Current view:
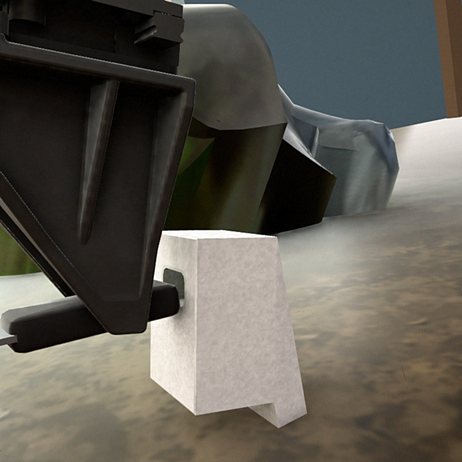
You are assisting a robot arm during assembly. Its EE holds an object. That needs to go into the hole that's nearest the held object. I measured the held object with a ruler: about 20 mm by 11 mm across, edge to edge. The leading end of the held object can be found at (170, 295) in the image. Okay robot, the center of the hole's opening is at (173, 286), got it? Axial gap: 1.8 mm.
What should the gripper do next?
Swing the object's back end 8.4° toward the top of the picture and 4.2° to the far side, pivoting on its leading end. Move the object 3 mm toward the top of the picture and 1 mm to the far side. Then slide it straight in.

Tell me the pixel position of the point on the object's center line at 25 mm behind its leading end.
(102, 310)

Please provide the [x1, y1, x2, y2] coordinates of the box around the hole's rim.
[162, 268, 184, 306]

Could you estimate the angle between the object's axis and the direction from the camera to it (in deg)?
65.2

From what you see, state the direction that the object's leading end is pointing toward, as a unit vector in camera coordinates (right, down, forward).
[0.84, -0.15, 0.53]

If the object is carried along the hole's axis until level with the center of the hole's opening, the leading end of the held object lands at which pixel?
(175, 295)
